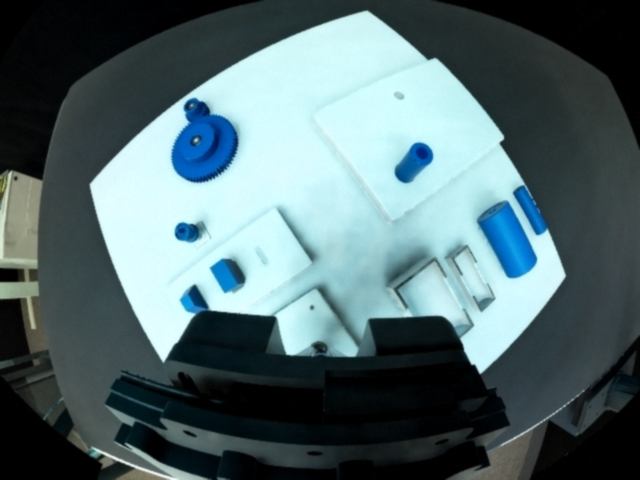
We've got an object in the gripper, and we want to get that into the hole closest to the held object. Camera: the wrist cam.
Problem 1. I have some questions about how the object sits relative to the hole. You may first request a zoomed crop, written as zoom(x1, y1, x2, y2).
zoom(260, 300, 360, 400)
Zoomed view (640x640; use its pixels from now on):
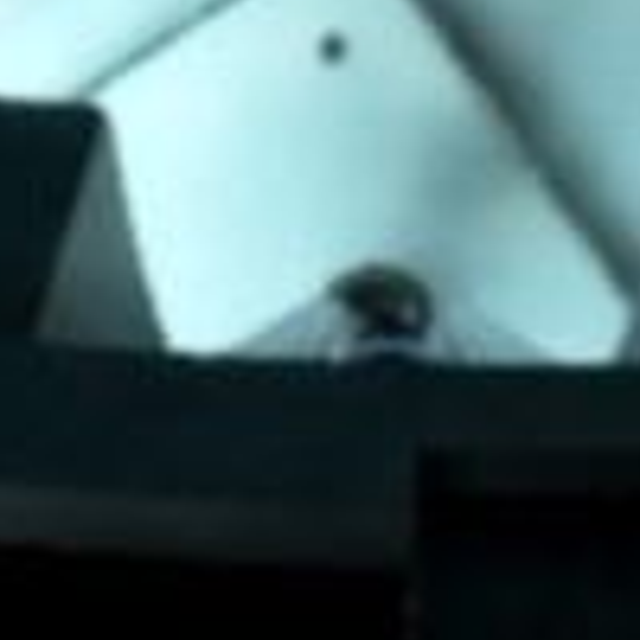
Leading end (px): (389, 350)
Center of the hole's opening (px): (375, 314)
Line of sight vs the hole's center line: 20°
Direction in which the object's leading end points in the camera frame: [0.02, 0.23, 0.97]
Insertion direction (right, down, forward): [0.01, 0.09, 1.00]
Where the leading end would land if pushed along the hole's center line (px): (389, 344)
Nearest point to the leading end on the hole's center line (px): (375, 319)
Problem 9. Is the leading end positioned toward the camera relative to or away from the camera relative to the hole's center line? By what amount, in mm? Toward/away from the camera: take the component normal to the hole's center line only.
Away, 3.8 mm
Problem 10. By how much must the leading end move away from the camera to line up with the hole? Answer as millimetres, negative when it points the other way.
-3.8
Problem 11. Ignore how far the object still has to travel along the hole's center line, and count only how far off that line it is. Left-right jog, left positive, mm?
1.7 mm
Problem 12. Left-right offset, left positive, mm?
-1.7 mm
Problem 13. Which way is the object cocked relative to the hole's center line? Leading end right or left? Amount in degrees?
Can't tell exactly from this view: somewhere between 7° left and 29° right. I'd look again from closer, or from another side.
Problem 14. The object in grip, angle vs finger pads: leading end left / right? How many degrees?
Hard to tell from this view: somewhere between 14° left and 23° right. A closer look or another angle would help.
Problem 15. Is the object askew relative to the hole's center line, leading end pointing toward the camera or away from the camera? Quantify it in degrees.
Unclear from this view: probably between 7° toward and 33° away. A closer look or another angle would help.
